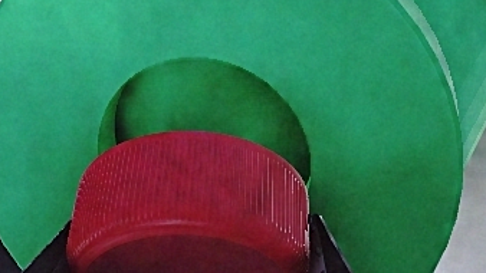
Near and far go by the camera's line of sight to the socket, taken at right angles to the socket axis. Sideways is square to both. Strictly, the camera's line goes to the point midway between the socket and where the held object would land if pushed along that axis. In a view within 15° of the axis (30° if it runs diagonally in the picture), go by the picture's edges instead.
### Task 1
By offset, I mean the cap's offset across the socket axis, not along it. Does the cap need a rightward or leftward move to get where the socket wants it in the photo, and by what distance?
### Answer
Leftward, 1.7 mm
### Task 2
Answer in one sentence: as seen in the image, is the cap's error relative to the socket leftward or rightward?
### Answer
Its error is rightward.
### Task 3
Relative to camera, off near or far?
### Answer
Near
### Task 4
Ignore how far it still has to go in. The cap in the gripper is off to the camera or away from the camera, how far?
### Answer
To the camera, 2.5 mm.
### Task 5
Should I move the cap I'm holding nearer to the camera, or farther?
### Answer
I should move it farther.
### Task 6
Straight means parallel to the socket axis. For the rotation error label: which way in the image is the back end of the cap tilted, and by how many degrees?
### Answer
Right, 19°
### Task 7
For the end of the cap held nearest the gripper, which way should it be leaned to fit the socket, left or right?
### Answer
left
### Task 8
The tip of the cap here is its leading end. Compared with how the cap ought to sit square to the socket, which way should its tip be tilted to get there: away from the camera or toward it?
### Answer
Away from the camera
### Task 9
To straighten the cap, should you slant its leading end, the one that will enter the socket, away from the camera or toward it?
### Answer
away
